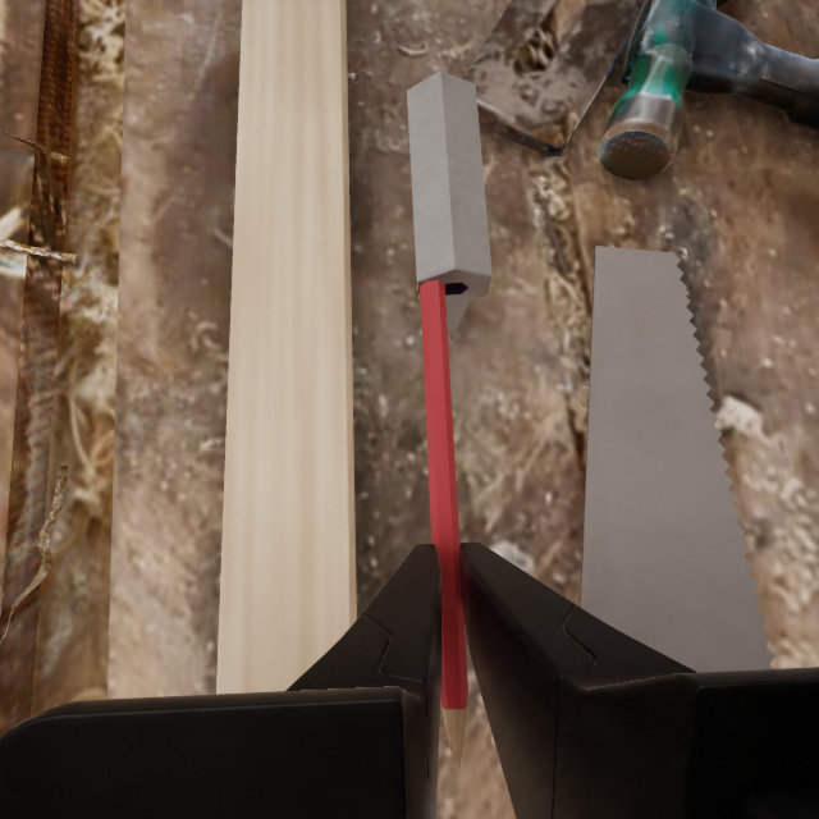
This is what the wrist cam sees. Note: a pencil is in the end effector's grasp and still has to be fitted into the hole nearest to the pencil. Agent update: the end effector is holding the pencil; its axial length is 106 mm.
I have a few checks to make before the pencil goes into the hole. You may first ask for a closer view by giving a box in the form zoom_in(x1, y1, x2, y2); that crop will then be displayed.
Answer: zoom_in(340, 240, 540, 440)
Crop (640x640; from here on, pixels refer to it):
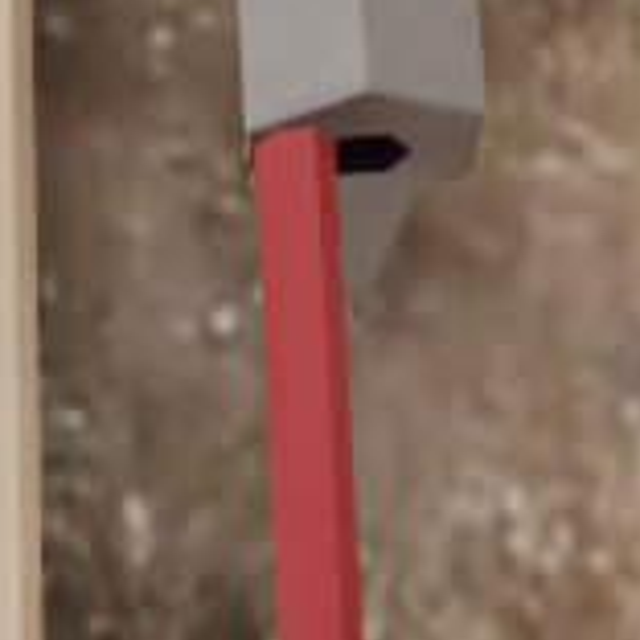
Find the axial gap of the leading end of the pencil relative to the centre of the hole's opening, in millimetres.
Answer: 2.5
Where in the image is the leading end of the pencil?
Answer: (294, 145)
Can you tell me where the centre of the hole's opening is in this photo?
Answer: (364, 155)
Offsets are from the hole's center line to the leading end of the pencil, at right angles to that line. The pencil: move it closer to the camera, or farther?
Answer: Farther
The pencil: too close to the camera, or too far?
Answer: Too close
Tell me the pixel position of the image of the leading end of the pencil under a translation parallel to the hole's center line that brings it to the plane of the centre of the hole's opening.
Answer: (293, 114)
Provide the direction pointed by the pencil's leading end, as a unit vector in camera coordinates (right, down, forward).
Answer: [-0.04, -0.97, 0.23]
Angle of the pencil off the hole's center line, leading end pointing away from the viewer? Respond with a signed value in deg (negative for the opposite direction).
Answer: 0.9
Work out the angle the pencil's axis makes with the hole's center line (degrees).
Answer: 0.9
